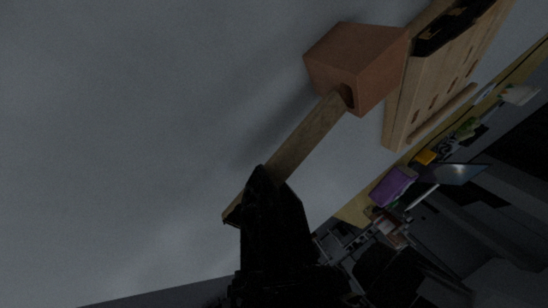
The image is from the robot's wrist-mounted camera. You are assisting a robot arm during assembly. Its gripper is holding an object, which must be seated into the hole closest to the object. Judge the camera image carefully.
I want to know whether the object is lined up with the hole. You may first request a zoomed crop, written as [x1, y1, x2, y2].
[240, 50, 380, 190]
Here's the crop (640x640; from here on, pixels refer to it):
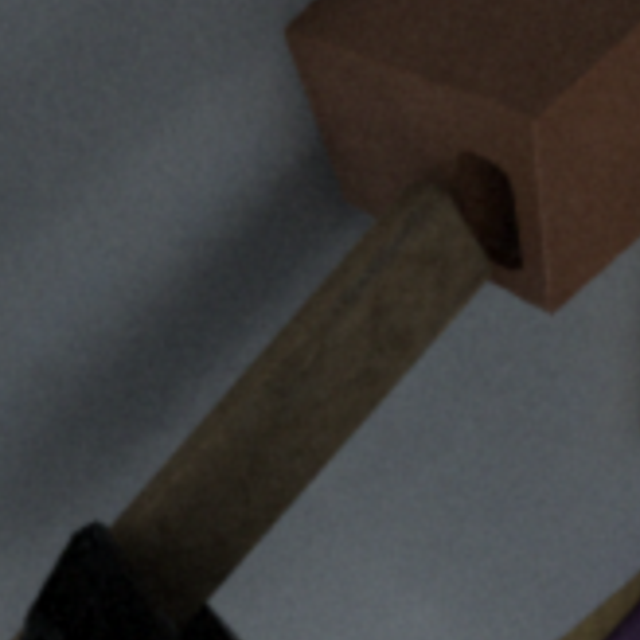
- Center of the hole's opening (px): (490, 214)
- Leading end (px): (453, 227)
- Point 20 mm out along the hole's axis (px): (401, 294)
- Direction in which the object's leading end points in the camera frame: [0.66, -0.75, -0.02]
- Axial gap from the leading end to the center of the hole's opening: 1 mm
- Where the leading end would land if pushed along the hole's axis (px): (458, 223)
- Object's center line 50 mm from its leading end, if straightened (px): (251, 409)
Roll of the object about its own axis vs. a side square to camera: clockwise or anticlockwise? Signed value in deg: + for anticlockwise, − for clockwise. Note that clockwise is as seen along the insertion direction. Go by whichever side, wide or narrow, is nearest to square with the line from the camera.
-35
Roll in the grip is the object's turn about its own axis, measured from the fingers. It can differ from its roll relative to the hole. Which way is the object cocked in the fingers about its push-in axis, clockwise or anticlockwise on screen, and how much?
anticlockwise, 12°
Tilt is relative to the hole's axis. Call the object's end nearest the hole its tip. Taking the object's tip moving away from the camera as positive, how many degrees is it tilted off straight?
2°
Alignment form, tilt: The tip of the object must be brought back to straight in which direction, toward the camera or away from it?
The tip must be brought back 2° toward the camera.
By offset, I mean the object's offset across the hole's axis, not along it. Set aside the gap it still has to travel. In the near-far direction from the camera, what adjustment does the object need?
Move it nearer the camera.
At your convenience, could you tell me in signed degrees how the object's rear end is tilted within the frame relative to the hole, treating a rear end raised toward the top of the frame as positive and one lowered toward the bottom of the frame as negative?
-7°
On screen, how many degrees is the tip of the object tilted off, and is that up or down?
7°, up
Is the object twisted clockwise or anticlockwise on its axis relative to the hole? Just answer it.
Anticlockwise
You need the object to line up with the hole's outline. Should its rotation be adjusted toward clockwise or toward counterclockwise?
It should be adjusted toward clockwise.
